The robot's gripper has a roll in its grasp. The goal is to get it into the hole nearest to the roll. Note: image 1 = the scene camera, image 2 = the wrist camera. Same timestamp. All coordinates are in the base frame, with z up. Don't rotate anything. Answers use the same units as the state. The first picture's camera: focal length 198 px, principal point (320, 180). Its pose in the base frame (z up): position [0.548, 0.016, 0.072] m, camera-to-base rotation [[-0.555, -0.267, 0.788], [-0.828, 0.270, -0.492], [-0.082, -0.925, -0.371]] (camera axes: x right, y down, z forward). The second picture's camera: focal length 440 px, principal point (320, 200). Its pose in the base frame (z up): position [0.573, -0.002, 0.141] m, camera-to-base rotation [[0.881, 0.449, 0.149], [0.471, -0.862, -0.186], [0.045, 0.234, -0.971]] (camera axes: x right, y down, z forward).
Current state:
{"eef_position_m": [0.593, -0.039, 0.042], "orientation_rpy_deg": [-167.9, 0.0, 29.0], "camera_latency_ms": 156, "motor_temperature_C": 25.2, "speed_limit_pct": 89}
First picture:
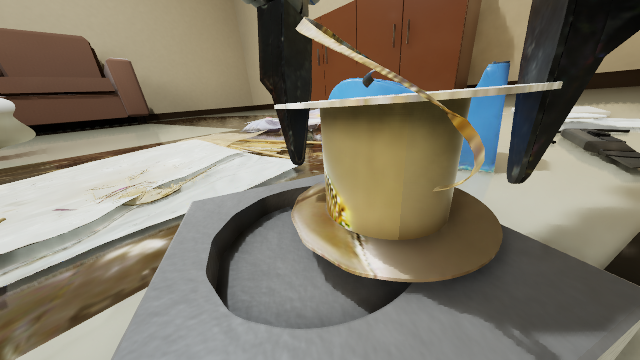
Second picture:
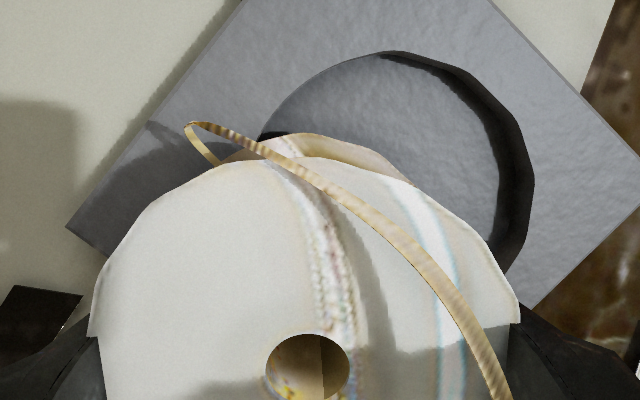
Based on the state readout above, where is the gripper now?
[0.593, -0.039, 0.042]

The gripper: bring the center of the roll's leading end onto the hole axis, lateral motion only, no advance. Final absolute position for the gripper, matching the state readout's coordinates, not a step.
[0.604, -0.012, 0.042]
